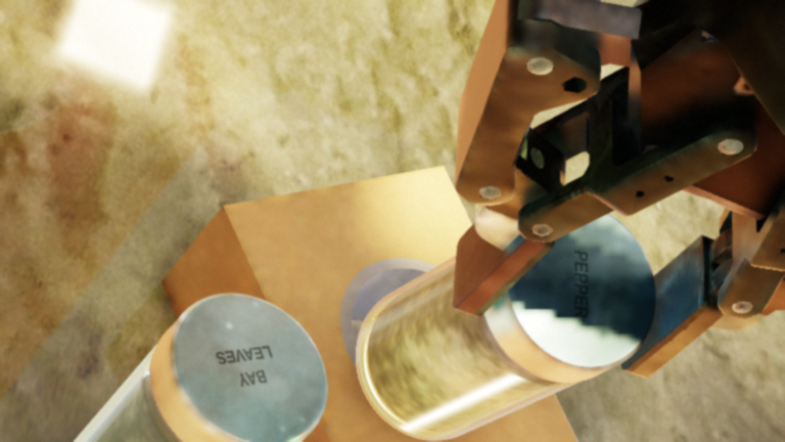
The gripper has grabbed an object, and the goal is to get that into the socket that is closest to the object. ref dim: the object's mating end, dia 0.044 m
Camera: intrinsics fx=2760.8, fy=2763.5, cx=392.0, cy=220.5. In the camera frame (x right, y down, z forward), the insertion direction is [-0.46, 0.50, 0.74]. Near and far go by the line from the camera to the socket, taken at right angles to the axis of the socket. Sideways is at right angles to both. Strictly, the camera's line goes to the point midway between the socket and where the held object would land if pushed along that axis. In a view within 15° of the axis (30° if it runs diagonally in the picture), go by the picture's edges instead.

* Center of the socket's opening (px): [423, 339]
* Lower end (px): [423, 365]
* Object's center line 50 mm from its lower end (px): [505, 323]
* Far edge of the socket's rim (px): [466, 297]
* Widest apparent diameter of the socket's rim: 162 px
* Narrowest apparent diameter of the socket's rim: 121 px
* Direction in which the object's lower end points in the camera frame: [-0.42, 0.27, 0.87]
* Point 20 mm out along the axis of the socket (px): [456, 305]
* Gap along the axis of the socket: 12.2 mm
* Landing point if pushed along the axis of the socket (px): [403, 385]
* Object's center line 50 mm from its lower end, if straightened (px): [510, 278]

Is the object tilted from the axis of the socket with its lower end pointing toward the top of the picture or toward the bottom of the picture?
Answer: Up

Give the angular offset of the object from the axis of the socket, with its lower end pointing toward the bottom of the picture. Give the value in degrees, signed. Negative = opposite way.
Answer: -8

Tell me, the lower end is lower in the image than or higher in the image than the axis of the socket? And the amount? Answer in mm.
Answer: Lower, 5.2 mm

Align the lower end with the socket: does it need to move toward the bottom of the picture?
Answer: No

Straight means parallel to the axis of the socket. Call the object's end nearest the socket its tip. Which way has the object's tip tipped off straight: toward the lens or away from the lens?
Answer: Away from the lens, by 13°.

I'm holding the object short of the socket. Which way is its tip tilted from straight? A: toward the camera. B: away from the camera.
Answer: B

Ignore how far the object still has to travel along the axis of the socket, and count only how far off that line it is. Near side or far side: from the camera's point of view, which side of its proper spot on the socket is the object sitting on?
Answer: Near side
